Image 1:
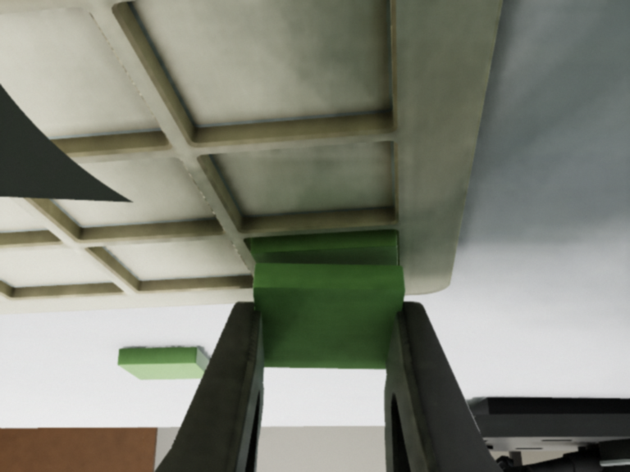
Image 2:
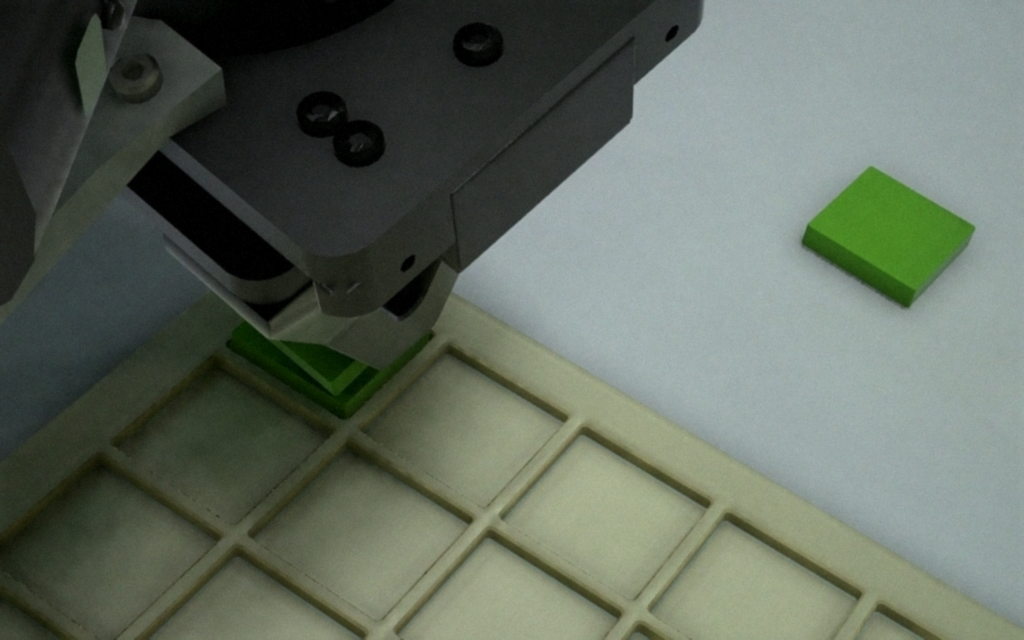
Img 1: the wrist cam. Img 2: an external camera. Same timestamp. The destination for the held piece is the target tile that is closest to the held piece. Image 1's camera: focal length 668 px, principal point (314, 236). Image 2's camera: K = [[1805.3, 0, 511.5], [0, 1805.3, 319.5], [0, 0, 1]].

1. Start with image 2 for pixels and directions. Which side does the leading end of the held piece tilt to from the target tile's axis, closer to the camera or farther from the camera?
Farther
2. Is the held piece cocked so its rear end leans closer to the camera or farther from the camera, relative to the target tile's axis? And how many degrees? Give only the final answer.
Closer, 15 degrees
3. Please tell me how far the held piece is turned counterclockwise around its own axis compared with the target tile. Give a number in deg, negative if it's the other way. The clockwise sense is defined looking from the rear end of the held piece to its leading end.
-8
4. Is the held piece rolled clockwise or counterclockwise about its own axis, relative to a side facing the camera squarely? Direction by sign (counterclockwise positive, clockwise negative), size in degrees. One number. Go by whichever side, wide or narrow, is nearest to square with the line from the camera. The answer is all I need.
28
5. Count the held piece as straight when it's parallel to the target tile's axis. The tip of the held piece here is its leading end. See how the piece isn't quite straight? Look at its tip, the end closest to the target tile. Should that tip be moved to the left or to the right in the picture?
Left
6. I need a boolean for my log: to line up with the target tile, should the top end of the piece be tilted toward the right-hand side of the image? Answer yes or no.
yes
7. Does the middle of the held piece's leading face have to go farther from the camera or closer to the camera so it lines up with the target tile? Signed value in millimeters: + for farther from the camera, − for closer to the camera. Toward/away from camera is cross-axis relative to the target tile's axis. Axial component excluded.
0.5
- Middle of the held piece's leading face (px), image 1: (326, 307)
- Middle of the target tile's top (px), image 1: (330, 274)
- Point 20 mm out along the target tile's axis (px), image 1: (332, 382)
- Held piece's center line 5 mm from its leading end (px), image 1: (326, 330)
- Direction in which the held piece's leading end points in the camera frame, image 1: [0.01, -0.74, 0.67]
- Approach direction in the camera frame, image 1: [-0.01, -0.92, 0.39]
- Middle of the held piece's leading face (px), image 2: (337, 304)
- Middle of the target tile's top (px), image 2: (332, 327)
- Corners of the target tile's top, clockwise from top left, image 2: (228, 332), (320, 254), (433, 322), (344, 405)
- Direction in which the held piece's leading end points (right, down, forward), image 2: [0.08, 0.47, 0.88]
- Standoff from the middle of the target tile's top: 6.4 mm
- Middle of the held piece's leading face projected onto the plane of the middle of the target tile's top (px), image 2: (335, 329)
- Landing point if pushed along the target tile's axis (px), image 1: (326, 274)
